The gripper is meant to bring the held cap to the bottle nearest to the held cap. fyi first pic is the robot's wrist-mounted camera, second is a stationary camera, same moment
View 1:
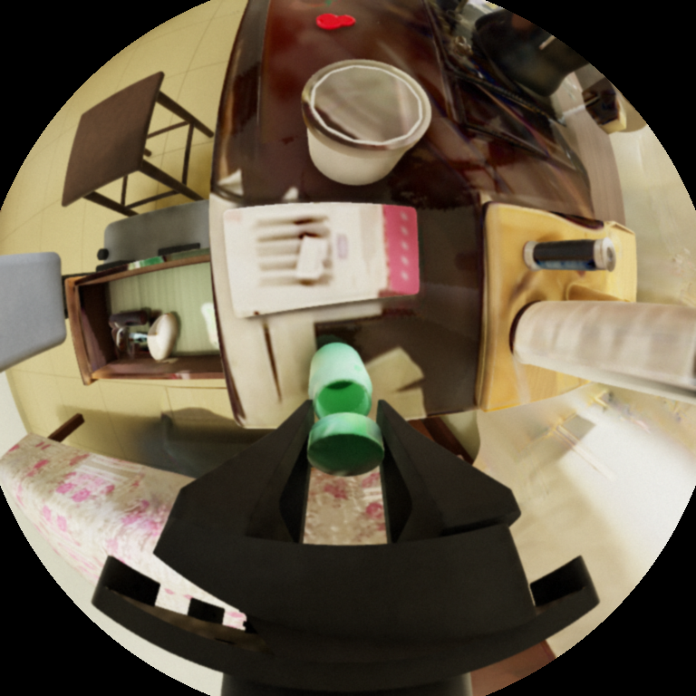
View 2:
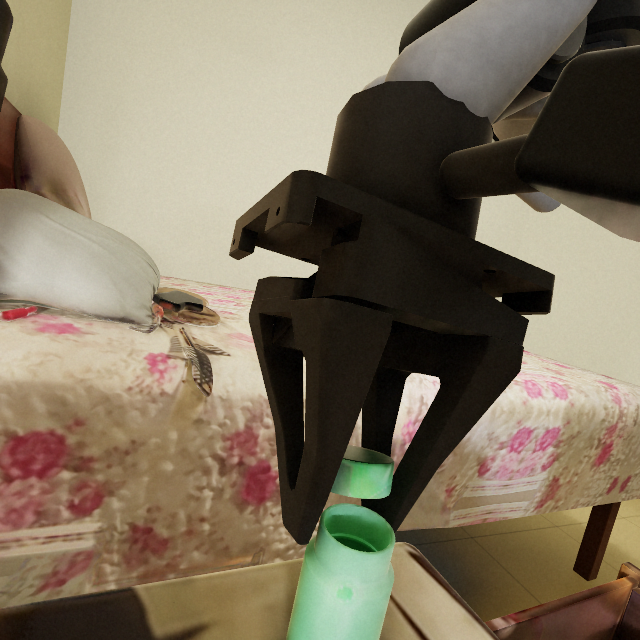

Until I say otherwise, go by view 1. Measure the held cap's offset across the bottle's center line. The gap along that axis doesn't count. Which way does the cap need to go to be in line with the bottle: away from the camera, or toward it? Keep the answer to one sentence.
It needs to go toward the camera.
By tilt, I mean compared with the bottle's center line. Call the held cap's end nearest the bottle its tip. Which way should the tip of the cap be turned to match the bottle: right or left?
Left
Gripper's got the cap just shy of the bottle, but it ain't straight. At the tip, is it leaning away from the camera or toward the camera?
Toward
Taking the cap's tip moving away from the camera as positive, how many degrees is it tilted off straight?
-14°
